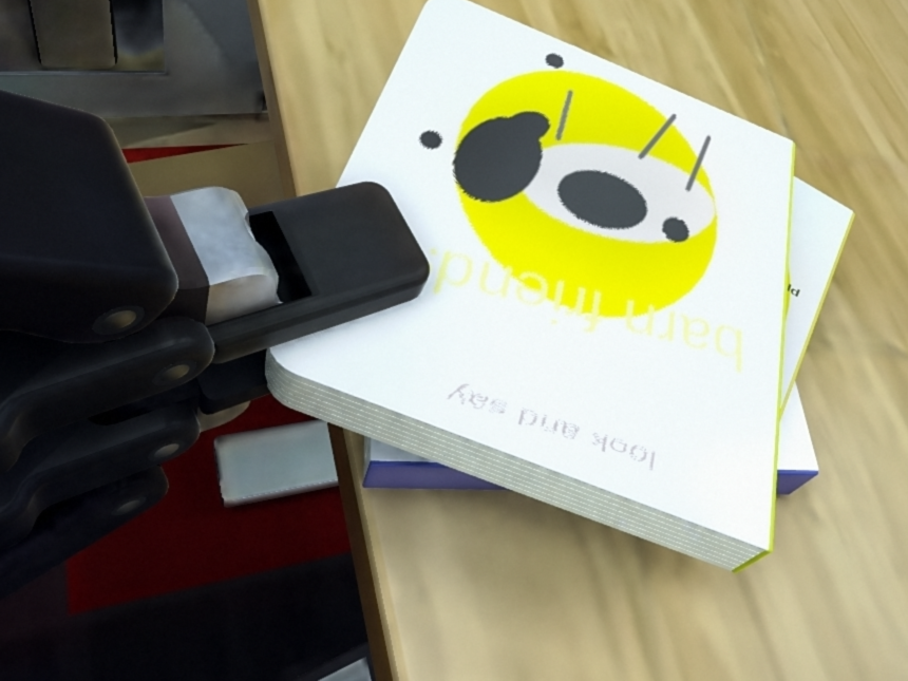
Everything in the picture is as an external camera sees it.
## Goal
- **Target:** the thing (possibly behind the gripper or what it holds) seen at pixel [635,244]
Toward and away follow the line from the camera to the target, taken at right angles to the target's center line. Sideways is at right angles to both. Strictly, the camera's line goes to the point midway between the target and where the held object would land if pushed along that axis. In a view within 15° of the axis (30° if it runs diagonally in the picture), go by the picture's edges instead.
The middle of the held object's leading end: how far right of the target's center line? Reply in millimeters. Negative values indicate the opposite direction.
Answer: -11.5
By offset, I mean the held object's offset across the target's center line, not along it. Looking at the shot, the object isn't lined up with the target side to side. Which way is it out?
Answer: Left
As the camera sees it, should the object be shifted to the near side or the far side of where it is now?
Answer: the far side
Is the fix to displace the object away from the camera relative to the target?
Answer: Yes
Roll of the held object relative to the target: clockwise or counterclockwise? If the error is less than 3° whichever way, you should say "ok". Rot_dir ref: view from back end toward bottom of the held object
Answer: counterclockwise
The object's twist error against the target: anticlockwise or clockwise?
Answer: The twist error is anticlockwise.
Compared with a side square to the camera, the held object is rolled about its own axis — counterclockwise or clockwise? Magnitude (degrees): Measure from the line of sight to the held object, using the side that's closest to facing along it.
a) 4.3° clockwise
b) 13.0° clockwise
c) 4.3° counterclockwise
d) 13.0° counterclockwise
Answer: d
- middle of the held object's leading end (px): [556, 269]
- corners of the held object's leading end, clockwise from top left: [421, 36], [766, 176], [733, 575], [245, 408]
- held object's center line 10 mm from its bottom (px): [573, 241]
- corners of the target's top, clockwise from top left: [558, 32], [858, 212], [740, 537], [339, 287]
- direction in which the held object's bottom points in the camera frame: [-0.31, 0.53, 0.79]
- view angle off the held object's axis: 38.8°
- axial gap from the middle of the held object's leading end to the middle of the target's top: 8.3 mm
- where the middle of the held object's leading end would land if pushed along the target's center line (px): [544, 290]
